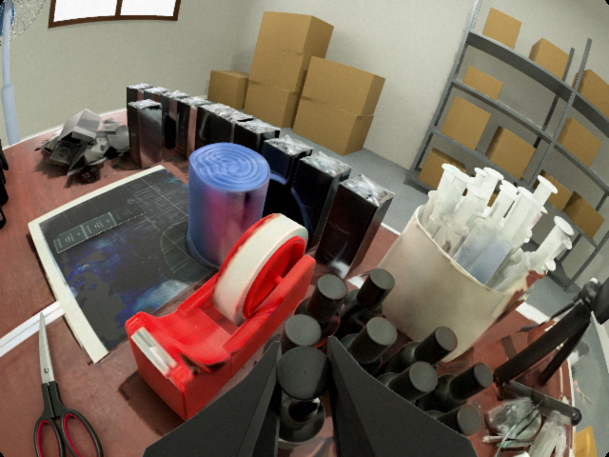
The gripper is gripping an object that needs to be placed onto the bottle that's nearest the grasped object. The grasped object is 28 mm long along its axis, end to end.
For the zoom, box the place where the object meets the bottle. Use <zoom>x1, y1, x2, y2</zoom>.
<zoom>270, 340, 370, 440</zoom>
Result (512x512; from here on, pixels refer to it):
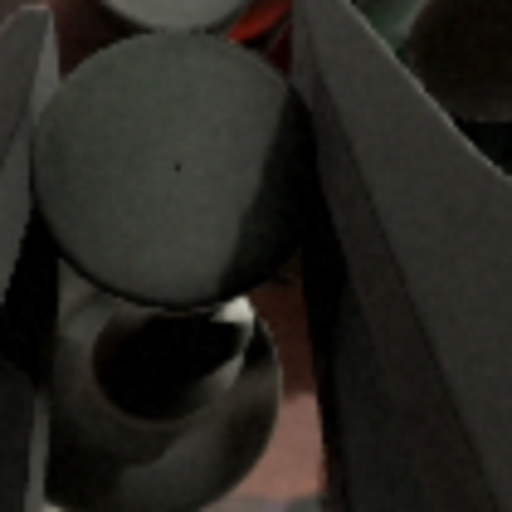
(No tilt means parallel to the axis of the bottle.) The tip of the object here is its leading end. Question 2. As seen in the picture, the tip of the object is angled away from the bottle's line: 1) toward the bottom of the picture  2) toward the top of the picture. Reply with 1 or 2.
2
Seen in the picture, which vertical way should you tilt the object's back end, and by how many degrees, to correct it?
Up, 13°
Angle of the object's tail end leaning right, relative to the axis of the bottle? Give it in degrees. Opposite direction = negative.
-14
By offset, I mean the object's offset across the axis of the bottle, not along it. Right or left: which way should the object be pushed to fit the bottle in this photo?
It should be pushed to the right.
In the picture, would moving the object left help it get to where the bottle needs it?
No
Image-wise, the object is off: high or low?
High
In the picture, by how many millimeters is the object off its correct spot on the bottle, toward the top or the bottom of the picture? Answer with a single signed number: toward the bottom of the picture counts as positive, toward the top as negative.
-8.7 mm
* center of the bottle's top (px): [206, 321]
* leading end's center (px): [177, 205]
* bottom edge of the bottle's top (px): [207, 366]
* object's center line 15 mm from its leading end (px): [176, 187]
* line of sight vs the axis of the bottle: 20°
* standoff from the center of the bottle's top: 0.0096 m
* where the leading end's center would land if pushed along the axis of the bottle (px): [153, 234]
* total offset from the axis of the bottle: 0.0101 m
